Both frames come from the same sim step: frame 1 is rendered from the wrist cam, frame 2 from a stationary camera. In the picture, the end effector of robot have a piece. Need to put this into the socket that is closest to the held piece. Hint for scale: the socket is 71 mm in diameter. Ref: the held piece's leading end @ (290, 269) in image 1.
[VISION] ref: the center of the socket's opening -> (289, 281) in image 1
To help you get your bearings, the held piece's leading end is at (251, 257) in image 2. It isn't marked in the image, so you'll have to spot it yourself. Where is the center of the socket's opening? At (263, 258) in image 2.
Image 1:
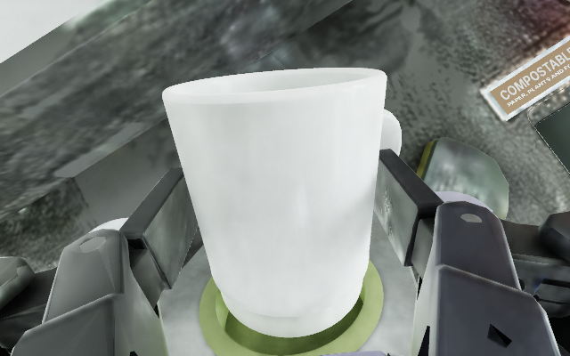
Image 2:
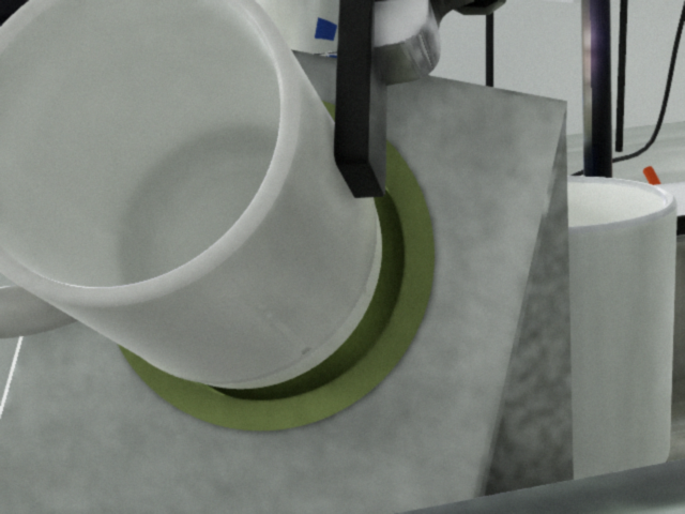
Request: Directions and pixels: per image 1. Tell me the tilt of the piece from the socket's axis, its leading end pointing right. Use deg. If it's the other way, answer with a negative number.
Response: -3
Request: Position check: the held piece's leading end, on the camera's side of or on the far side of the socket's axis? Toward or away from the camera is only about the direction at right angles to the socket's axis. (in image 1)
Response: far side
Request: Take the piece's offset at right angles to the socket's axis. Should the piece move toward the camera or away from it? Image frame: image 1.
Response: toward
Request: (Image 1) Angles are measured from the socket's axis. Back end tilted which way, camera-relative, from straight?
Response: Toward the camera.
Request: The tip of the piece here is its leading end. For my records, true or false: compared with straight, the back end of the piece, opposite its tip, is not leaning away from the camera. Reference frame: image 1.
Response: True
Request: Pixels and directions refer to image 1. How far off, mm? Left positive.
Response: -1.7 mm
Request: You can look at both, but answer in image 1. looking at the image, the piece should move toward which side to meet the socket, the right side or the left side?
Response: the left side
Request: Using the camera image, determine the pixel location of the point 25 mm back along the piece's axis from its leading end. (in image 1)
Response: (287, 228)
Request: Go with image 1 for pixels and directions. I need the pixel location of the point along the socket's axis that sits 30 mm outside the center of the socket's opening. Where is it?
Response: (280, 228)
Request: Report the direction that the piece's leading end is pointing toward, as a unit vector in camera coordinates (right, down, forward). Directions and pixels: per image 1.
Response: [0.07, 0.89, 0.45]
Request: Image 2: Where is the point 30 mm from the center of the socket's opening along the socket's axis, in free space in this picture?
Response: (235, 235)
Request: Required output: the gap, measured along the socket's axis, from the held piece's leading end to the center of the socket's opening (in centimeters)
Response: 0.65
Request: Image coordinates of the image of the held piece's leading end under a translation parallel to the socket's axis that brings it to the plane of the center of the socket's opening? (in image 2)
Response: (257, 261)
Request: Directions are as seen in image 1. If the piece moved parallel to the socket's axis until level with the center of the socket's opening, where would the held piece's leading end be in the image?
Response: (292, 280)
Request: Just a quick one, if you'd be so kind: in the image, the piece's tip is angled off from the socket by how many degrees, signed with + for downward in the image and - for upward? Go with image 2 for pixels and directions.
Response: +7°
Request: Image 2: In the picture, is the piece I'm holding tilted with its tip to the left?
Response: No
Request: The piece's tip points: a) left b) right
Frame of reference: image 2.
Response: b
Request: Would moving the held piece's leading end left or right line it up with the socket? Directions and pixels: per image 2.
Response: right
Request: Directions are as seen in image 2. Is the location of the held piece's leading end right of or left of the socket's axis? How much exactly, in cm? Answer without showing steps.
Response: 0.17 cm left
